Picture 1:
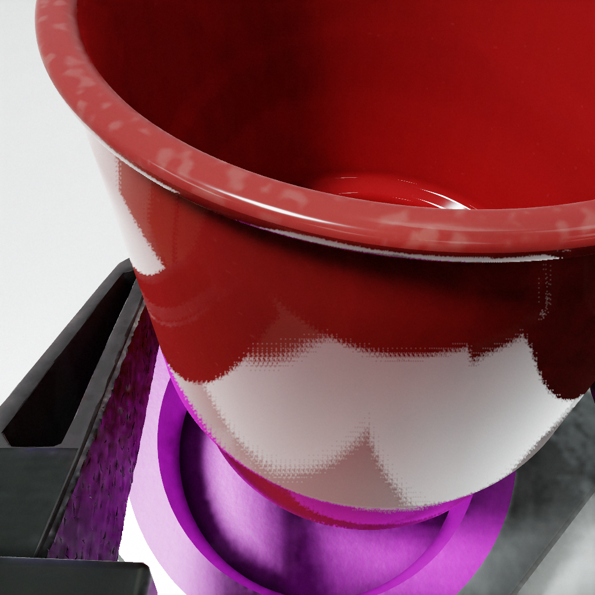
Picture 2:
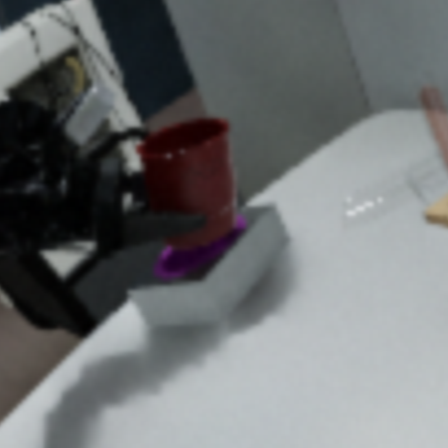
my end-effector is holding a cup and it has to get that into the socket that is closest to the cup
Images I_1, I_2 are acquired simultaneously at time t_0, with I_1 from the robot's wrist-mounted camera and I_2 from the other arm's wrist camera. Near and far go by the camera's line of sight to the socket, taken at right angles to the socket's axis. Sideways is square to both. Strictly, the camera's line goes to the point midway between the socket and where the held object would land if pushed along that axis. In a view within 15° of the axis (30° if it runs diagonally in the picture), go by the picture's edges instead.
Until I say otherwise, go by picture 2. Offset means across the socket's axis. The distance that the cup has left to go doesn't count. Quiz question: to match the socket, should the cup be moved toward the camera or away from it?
Away from it
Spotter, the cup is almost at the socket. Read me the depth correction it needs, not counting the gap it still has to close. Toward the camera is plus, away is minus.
-9.9 mm
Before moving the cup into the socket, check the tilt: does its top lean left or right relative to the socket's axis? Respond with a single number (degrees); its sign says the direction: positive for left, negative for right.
-13.4
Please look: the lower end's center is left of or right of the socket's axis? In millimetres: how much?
7.1 mm right
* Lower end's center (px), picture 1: [357, 373]
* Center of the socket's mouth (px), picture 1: [317, 425]
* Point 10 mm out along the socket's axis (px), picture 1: [317, 416]
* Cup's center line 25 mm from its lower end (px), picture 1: [367, 307]
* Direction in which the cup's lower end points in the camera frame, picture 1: [0.00, 0.60, 0.80]
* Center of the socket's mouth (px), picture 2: [198, 245]
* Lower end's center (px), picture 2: [200, 230]
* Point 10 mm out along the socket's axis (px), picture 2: [194, 236]
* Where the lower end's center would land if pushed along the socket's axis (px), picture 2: [207, 244]
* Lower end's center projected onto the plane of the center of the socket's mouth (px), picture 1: [353, 391]
